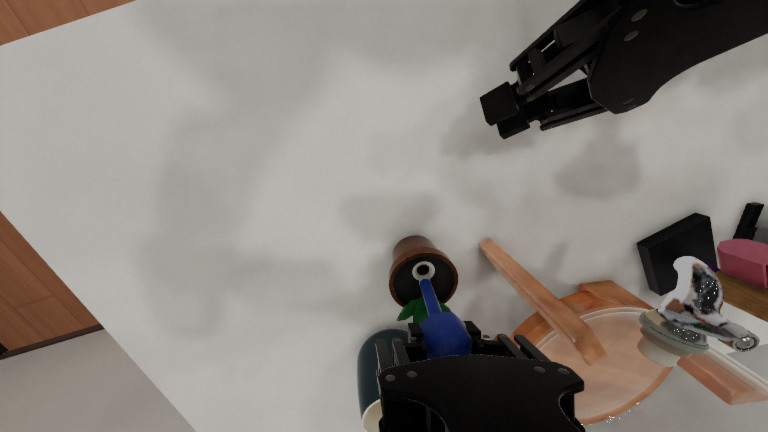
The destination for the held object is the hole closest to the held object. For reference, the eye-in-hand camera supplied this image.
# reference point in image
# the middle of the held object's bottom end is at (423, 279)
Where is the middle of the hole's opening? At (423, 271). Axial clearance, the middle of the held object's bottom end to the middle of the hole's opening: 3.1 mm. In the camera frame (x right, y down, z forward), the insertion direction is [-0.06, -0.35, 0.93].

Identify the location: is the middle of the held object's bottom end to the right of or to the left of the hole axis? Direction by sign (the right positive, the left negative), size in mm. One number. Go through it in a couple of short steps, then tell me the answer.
Leading end at (423, 279), hole at (423, 271)
Gap along the axis ≈ 3.1 mm
Pushed straight in, it lands at (422, 277)
Its miss has a component of 2.6 px to the left
Scale that way ≈ 1.04 px/mm
Offset = 2.6 / 1.04 = 2.5 mm
Final answer: -2.5
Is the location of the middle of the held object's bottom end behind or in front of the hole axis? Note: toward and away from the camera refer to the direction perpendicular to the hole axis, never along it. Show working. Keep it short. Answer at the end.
Leading end at (423, 279), hole at (423, 271)
Gap along the axis ≈ 3.1 mm
Pushed straight in, it lands at (422, 277)
Its miss has a component of 5.5 px away from the viewer
Scale that way ≈ 0.88 px/mm
Offset = 5.5 / 0.88 = 6.2 mm
Final answer: behind
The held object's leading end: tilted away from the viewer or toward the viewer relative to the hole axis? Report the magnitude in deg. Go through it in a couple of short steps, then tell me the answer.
If it were straight, the held object would be seen about 37° from end-on
It's seen about 34° from end-on
Its rear end leans 37 - 34 = 3° toward the viewer, so its leading end points away from the viewer
Final answer: 3 deg away
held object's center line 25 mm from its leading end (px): (429, 295)
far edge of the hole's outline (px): (425, 277)
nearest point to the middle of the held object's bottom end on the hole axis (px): (424, 273)
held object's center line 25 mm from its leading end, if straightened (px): (429, 296)
